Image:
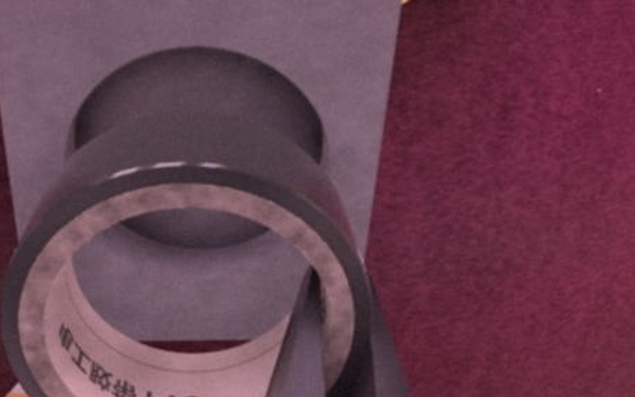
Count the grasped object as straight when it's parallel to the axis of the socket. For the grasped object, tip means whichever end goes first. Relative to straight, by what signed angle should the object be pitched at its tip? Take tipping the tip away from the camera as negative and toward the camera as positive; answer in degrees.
+3.2°
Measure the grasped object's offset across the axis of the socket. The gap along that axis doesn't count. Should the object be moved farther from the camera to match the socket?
No
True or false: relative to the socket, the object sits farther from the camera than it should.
True
